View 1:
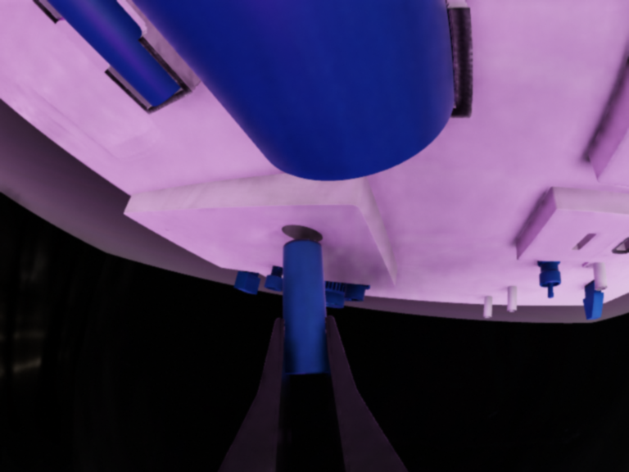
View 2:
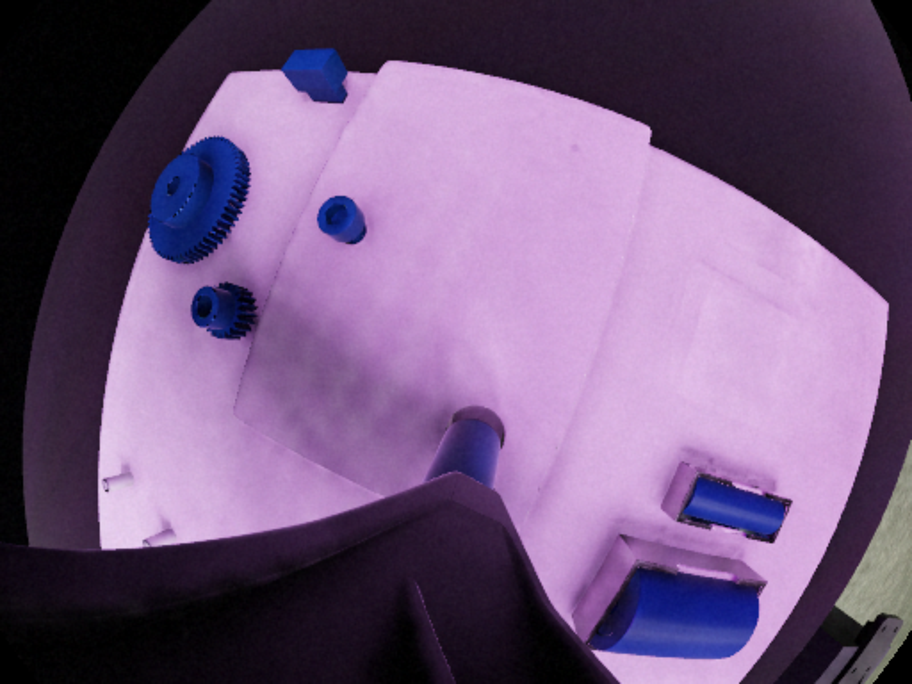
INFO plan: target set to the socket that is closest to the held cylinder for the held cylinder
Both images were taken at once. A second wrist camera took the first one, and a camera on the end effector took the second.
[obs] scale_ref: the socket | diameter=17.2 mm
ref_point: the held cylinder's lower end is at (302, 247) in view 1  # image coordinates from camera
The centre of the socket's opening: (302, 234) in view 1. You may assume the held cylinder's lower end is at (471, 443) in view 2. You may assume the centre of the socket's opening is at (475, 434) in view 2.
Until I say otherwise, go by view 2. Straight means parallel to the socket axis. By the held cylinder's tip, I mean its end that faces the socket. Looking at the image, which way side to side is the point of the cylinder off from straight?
Right

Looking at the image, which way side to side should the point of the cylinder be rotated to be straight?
Left

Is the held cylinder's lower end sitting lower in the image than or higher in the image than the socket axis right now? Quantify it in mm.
lower, 1.5 mm

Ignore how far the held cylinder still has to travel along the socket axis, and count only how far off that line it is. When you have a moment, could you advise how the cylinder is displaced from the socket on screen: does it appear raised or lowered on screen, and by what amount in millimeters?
Lowered, 1.5 mm

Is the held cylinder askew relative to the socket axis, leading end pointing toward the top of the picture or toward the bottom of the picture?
up

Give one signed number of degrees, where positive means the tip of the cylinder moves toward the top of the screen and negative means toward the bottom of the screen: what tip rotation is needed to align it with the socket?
-15
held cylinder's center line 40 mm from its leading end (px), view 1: (305, 347)
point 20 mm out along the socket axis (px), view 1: (291, 280)
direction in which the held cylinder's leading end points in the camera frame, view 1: [-0.05, -0.88, 0.48]
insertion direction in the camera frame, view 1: [0.20, -0.91, 0.35]
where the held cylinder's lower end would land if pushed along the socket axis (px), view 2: (473, 439)
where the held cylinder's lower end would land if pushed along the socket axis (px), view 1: (305, 234)
